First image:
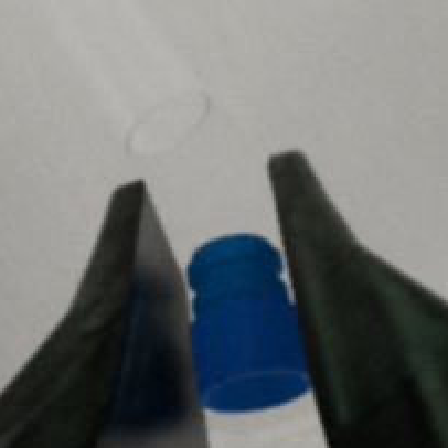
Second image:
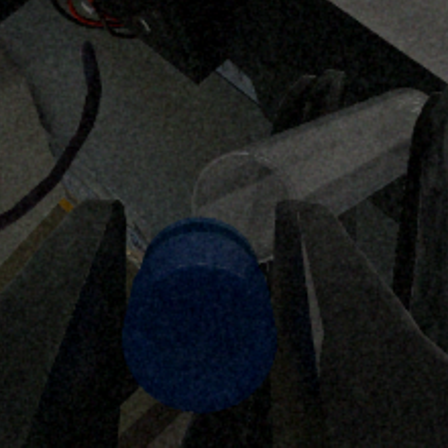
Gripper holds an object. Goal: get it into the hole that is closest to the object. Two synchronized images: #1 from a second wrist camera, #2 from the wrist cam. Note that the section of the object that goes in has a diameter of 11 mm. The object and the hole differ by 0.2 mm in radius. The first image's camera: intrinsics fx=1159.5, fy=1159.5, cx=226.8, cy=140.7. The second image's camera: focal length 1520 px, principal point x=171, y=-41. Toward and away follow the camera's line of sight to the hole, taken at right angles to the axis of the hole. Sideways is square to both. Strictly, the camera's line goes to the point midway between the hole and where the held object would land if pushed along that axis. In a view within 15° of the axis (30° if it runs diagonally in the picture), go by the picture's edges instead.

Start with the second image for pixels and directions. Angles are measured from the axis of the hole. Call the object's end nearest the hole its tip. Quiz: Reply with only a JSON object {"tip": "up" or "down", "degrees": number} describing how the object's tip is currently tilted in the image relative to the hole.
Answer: {"tip": "up", "degrees": 18}
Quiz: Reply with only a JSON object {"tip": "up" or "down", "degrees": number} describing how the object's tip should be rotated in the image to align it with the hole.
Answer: {"tip": "down", "degrees": 18}
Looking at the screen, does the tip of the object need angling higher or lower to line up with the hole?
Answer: Lower
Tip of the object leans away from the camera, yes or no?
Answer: Yes
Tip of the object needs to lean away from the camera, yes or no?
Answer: No
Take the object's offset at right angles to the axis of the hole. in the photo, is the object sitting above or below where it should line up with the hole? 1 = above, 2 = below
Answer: 2
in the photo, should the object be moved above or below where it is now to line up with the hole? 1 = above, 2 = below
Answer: 1
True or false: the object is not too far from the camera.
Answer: True
